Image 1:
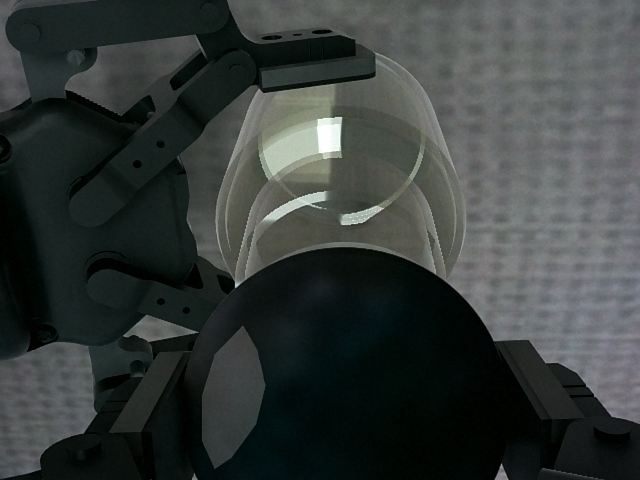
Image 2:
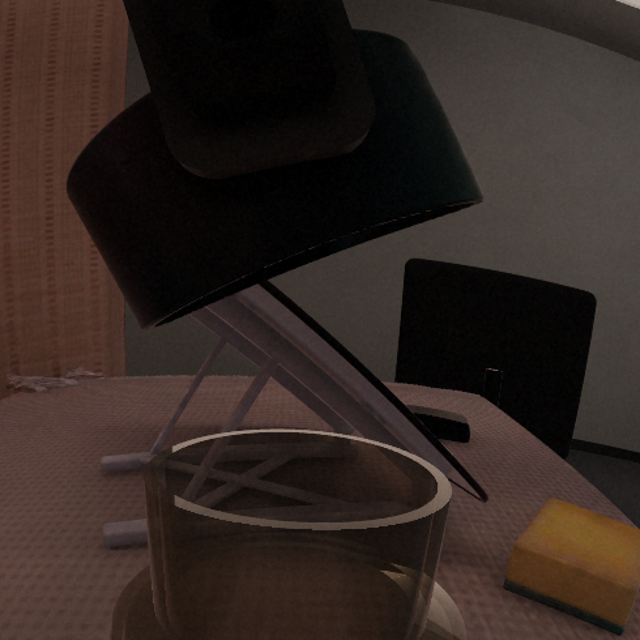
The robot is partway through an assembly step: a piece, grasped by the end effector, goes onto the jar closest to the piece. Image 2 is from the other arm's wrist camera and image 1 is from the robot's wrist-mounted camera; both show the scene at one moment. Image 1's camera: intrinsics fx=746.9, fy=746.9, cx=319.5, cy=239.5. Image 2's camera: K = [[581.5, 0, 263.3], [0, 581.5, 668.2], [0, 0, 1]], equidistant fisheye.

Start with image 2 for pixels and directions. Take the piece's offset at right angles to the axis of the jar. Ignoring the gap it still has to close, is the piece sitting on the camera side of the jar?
No
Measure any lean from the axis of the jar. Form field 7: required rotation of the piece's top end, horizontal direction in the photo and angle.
Right, 26°
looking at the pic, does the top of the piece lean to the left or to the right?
left
